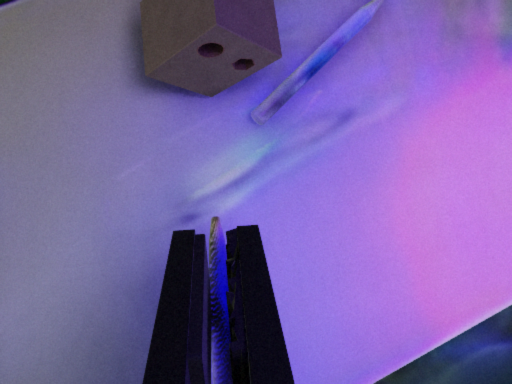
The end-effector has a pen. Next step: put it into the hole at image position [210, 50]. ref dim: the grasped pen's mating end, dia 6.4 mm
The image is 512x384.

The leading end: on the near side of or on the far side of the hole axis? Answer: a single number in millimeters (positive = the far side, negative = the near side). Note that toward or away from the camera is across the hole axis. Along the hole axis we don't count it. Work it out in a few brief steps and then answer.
Leading end at [215, 217], hole at [210, 50]
Gap along the axis ≈ 64.5 mm
Pushed straight in, it lands at [198, 58]
Its miss has a component of 6.8 px to the far side
Scale that way ≈ 1.38 px/mm
Offset = 6.8 / 1.38 = 4.9 mm
Answer: 4.9
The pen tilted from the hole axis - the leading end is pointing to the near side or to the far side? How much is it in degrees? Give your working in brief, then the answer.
If it were straight, the pen would be seen about 81° from end-on
It's seen about 59° from end-on
Its rear end leans 81 - 59 = 22° to the near side, so its leading end points to the far side
Answer: 22° to the far side
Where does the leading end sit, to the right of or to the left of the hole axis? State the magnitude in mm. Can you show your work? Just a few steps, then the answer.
Leading end at [215, 217], hole at [210, 50]
Gap along the axis ≈ 64.5 mm
Pushed straight in, it lands at [198, 58]
Its miss has a component of 12.9 px left
Scale that way ≈ 2.56 px/mm
Offset = 12.9 / 2.56 = 5.0 mm
Answer: 5.0 mm left
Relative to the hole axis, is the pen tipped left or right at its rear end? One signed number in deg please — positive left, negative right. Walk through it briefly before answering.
Leading end at [215, 217]
50 mm back along its center line: [225, 360]
If it were straight, that would be at [230, 362]
The difference has a component of 4.1 px left
At about 3.15 px/mm, that's 4.1 / 3.15 = 1.3 mm
Its rear end leans asin(1.3 / 50) = 1° that way, so its leading end points right
Answer: 1
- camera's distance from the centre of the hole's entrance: 17.3 cm
